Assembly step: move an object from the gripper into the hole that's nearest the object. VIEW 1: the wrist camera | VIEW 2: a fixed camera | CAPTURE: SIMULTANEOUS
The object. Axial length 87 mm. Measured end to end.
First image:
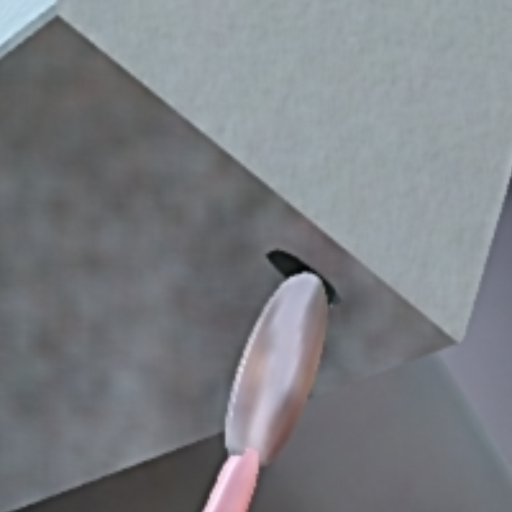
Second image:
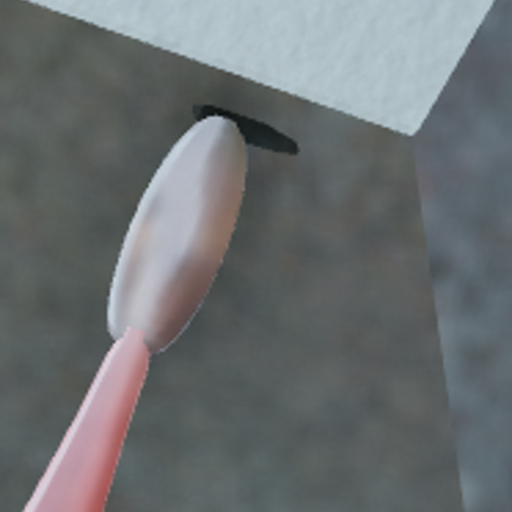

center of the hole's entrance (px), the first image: (304, 278)
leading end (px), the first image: (311, 278)
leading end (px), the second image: (224, 122)
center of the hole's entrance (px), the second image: (245, 129)
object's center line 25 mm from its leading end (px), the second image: (84, 466)
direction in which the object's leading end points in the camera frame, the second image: [0.35, -0.86, 0.38]
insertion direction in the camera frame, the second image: [0.45, -0.75, 0.49]
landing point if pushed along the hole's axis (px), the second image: (233, 108)
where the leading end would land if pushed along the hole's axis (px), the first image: (315, 266)

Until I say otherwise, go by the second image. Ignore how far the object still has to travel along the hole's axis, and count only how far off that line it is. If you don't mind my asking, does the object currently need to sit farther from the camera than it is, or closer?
farther

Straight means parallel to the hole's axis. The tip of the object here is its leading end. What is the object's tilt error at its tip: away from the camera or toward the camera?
The tip is off by 7° toward the camera.

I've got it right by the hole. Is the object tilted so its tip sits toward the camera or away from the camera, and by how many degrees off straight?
Tip toward the camera, 7°

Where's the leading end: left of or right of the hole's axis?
left

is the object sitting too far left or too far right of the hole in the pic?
too far left

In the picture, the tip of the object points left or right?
left

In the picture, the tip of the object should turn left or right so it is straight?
right

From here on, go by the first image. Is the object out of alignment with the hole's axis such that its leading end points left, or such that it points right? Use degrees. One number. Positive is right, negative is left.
0
